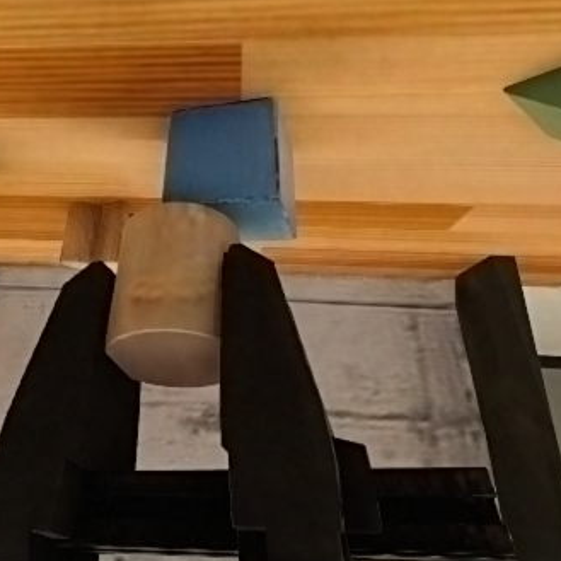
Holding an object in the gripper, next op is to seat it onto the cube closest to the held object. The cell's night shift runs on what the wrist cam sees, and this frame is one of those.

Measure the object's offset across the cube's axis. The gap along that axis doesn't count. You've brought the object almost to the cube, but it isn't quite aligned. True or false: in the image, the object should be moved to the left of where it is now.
False
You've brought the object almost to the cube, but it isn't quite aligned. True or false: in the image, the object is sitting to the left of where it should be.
True
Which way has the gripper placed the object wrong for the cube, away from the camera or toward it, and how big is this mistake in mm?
Toward the camera, 3.3 mm.
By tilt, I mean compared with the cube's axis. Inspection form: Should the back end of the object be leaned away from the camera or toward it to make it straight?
The back end should be leaned 17° away from the camera.
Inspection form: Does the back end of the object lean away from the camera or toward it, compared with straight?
The back end leans 17° toward the camera.
